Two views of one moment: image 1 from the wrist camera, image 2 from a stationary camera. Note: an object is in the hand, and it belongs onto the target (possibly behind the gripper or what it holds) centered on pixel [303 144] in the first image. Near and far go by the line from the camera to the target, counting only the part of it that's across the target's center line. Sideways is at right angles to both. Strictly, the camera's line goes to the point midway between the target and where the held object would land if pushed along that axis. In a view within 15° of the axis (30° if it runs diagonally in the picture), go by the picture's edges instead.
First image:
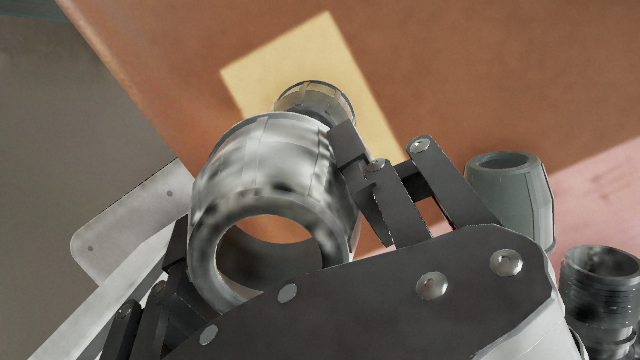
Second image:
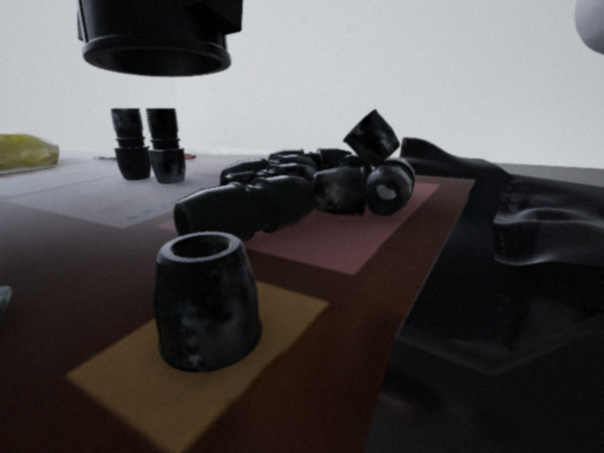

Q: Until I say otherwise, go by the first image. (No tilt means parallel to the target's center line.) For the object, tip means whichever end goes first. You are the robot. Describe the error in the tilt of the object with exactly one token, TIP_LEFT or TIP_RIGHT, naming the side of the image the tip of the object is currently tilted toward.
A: TIP_LEFT
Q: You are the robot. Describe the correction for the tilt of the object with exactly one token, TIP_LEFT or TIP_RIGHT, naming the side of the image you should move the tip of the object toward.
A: TIP_RIGHT
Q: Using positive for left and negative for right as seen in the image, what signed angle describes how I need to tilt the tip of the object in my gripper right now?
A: -6°
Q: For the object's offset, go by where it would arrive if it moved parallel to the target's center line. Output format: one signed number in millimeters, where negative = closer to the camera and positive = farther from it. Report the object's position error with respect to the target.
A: -5.4
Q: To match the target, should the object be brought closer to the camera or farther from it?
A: Farther
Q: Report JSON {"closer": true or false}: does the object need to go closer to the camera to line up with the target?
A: {"closer": false}
